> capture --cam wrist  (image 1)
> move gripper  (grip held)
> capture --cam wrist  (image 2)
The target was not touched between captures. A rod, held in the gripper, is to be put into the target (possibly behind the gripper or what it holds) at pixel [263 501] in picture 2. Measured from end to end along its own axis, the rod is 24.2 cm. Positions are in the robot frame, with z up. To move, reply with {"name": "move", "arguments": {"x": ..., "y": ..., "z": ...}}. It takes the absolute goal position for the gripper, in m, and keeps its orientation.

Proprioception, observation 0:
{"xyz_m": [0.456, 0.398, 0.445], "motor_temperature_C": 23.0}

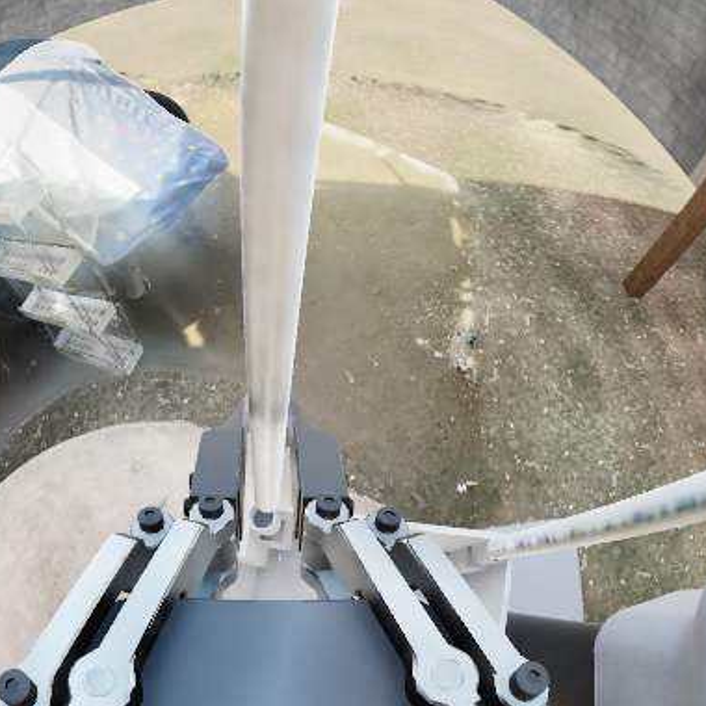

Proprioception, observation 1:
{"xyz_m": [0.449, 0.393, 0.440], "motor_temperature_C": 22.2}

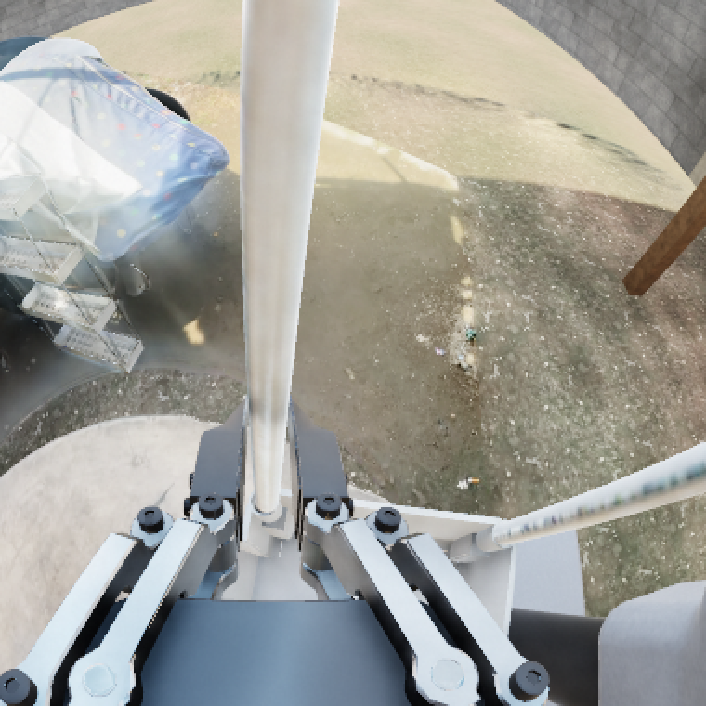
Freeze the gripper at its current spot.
{"name": "move", "arguments": {"x": 0.449, "y": 0.393, "z": 0.440}}
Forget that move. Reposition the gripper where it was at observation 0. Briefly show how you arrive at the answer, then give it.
Now at [0.449, 0.393, 0.440]
Move by [0.007, 0.005, 0.005]
x: 0.449 + 0.007 = 0.456
y: 0.393 + 0.005 = 0.398
z: 0.440 + 0.005 = 0.445
So: {"name": "move", "arguments": {"x": 0.456, "y": 0.398, "z": 0.445}}
